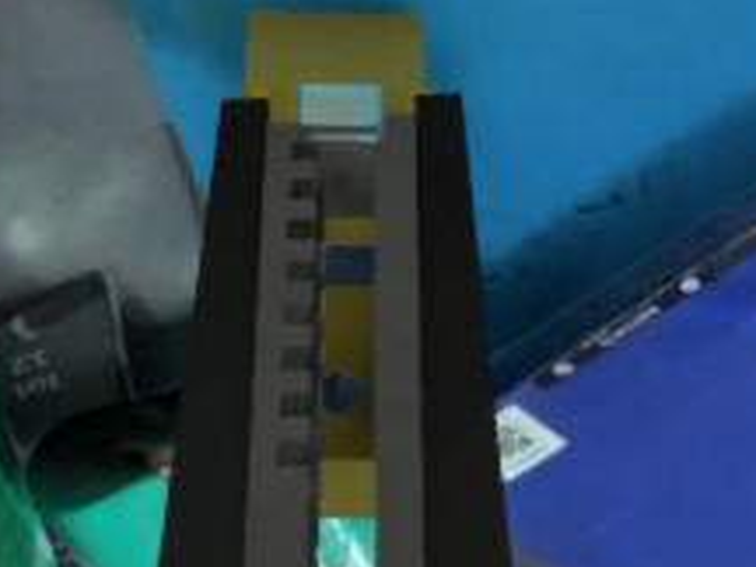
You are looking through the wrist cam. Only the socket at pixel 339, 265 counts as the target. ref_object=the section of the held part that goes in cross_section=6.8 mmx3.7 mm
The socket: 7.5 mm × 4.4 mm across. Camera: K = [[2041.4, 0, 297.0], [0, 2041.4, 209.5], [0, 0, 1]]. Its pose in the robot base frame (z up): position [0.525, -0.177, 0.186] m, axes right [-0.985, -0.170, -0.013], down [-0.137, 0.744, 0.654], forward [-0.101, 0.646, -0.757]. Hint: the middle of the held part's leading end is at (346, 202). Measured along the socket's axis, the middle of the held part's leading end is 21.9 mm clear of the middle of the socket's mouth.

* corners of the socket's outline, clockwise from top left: (298, 244), (380, 246), (380, 286), (297, 284)
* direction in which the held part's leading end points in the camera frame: [0.00, 0.57, 0.82]
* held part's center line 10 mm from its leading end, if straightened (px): (350, 125)
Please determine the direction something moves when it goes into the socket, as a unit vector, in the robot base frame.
[-0.15, 0.96, -0.25]
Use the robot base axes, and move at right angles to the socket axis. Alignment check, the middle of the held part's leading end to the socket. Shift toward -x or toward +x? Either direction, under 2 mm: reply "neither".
neither
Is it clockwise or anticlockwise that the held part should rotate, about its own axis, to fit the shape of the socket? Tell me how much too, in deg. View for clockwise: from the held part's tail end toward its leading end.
0.0°
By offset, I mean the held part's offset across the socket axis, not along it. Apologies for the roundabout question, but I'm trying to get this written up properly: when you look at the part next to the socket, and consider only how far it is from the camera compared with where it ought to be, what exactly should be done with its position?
Move it farther from the camera
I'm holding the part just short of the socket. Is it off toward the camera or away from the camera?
It's off toward the camera.
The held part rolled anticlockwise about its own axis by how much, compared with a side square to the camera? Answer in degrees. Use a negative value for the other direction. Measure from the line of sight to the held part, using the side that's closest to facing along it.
1.3
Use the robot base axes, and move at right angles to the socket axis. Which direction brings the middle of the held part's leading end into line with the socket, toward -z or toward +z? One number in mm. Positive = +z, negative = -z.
-8.1
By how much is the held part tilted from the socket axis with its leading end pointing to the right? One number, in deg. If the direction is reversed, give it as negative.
0.8
